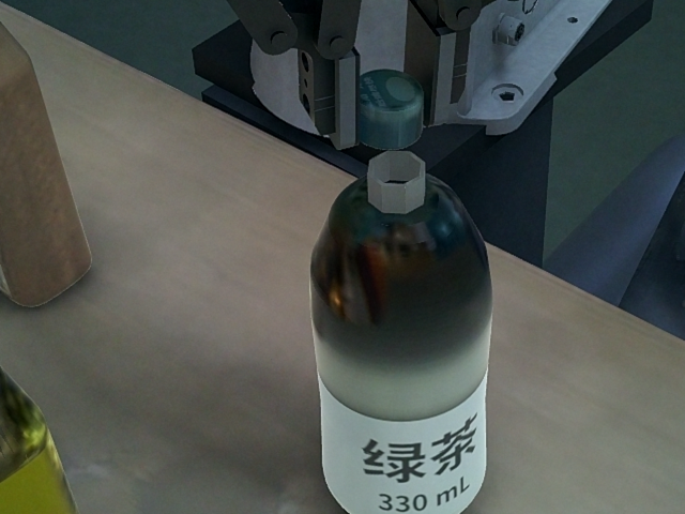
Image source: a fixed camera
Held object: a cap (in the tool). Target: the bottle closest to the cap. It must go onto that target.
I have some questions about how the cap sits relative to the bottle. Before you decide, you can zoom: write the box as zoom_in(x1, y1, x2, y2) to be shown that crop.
zoom_in(310, 70, 470, 230)
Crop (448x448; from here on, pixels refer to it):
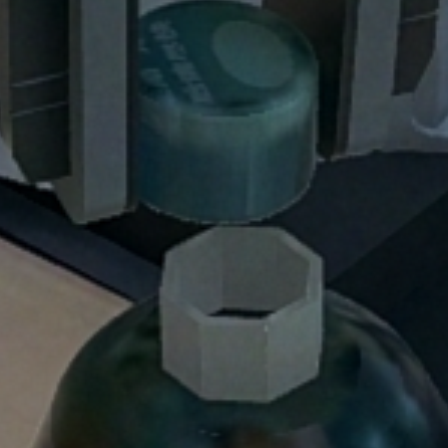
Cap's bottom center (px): (213, 164)
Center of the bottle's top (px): (241, 275)
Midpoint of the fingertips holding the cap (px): (201, 94)
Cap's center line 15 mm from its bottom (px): (216, 57)
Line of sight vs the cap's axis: 53°
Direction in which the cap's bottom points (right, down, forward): [-0.01, 0.74, 0.67]
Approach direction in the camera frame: [0.05, 0.73, 0.68]
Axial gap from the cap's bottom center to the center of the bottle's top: 17.7 mm
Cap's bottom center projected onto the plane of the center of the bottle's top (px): (216, 282)
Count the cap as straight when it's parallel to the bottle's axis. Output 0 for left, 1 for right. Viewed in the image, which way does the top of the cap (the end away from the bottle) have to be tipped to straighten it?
0
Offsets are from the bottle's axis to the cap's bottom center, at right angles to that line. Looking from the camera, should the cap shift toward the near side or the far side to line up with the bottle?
Far side
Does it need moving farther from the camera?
Yes.
